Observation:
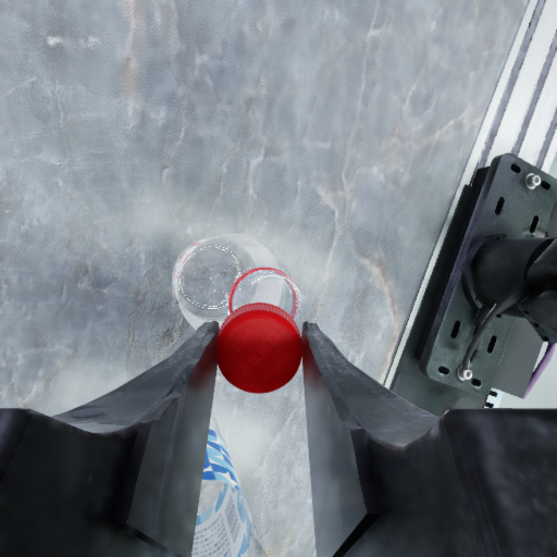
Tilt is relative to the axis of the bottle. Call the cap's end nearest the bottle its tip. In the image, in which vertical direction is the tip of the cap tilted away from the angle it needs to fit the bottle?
Up

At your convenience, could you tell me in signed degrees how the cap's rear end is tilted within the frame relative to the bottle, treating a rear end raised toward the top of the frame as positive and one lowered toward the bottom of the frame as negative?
-4°

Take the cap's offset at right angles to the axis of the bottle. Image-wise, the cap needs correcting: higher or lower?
Higher

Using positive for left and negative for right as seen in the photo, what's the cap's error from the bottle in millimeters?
+8 mm

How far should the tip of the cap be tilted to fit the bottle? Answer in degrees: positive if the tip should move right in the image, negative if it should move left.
-14°

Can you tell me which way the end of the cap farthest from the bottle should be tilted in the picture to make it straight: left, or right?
Right

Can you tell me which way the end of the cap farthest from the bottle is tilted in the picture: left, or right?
Left
